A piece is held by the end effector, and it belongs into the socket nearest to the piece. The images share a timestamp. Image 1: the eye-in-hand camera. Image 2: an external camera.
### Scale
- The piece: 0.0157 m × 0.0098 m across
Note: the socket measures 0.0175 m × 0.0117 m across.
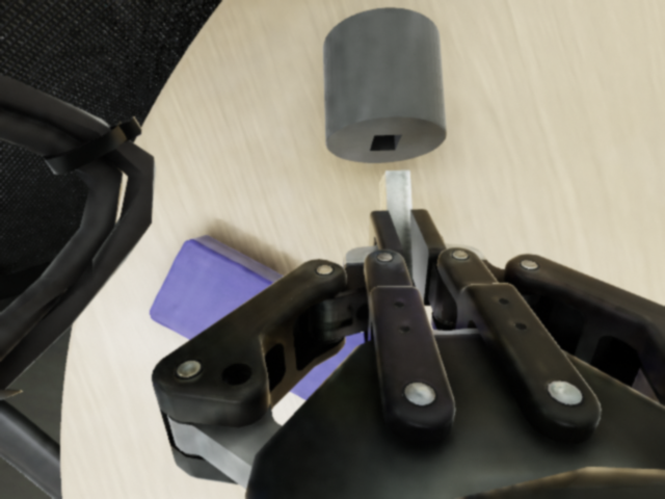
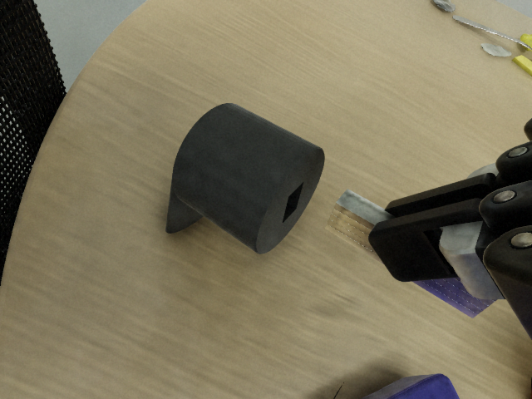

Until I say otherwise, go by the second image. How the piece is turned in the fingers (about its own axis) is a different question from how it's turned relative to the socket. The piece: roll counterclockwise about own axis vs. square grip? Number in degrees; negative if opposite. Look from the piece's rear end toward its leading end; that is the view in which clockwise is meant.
-2
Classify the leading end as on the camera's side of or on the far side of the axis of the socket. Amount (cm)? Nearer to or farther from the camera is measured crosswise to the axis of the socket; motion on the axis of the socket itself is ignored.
0.50 cm to the camera's side
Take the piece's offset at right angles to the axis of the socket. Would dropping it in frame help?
Yes
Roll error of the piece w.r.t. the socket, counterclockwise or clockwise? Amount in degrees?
1 degree clockwise
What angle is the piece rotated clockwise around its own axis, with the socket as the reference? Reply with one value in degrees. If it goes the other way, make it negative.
+1
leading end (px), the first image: (394, 175)
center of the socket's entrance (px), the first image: (385, 143)
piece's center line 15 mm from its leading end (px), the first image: (395, 211)
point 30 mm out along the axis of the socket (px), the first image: (388, 210)
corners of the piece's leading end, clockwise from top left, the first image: (385, 169), (410, 169), (401, 181), (379, 181)
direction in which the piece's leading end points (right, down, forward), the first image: [-0.02, -0.99, 0.15]
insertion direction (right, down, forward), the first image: [-0.03, -0.99, 0.14]
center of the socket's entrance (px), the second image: (292, 203)
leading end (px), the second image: (335, 208)
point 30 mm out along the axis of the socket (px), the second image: (355, 240)
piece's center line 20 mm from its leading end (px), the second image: (381, 235)
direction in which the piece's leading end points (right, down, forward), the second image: [-0.80, -0.49, 0.34]
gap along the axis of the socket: 1.75 cm
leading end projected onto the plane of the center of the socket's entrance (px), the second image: (298, 187)
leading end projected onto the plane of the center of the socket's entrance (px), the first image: (391, 135)
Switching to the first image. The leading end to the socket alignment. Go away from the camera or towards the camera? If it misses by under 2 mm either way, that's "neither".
away
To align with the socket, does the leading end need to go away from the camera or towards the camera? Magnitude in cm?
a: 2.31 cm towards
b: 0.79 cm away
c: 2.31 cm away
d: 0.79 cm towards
b
